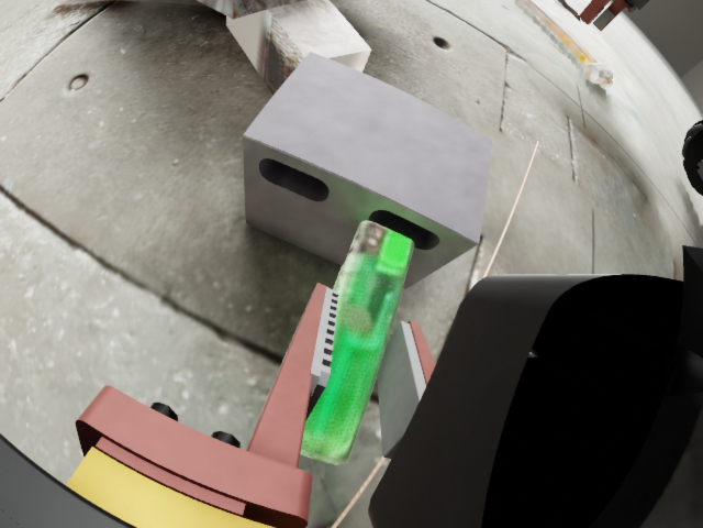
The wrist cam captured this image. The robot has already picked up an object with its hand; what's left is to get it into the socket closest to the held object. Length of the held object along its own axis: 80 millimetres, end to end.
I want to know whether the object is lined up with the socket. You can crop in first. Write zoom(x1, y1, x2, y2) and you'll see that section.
zoom(240, 90, 580, 430)
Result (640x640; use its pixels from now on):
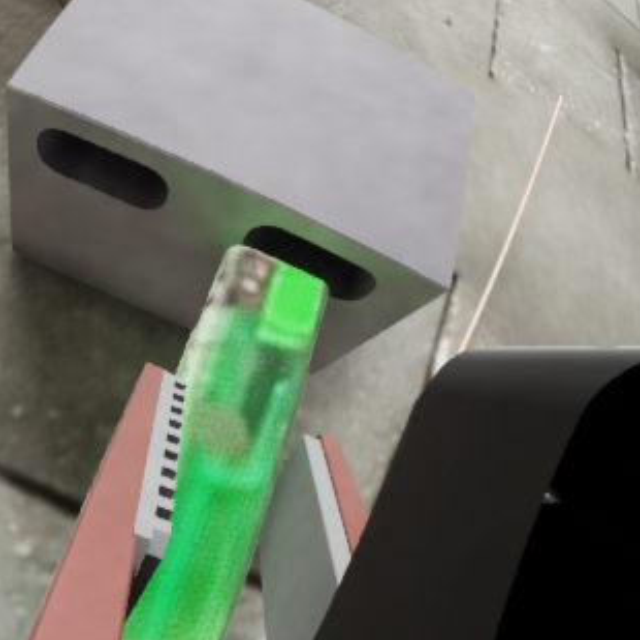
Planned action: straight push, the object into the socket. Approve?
Not yet. Move the object 5 mm right and 7 mm towards the camera. Then guide it straight in.
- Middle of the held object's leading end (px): (276, 274)
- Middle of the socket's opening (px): (309, 265)
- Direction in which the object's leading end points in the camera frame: [0.32, -0.87, 0.38]
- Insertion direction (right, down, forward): [0.33, -0.86, 0.39]
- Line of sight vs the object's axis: 61°
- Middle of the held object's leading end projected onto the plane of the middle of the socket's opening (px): (276, 273)
